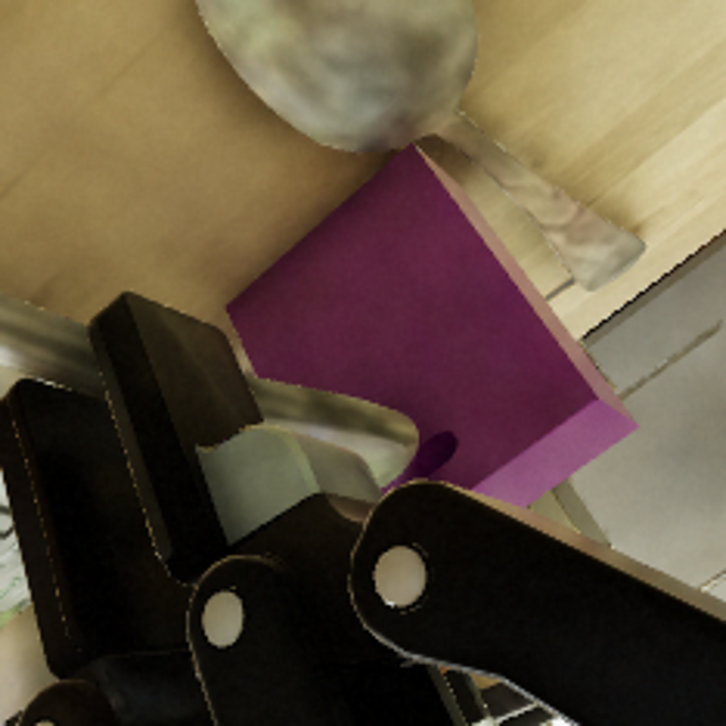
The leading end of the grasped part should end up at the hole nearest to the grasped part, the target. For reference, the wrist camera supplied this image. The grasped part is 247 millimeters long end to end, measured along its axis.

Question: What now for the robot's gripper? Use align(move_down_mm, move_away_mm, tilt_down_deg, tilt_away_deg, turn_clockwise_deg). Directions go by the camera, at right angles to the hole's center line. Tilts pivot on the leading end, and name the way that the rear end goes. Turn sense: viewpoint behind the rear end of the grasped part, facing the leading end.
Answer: align(-0.1, -2.1, 2, -2, 0)
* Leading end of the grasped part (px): (391, 472)
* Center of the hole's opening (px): (404, 475)
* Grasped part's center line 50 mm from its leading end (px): (226, 412)
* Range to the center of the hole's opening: 18.2 cm
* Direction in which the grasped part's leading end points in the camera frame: [0.58, 0.34, 0.74]
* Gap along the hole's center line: 1 mm
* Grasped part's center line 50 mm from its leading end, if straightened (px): (233, 423)
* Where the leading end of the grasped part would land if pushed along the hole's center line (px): (395, 473)
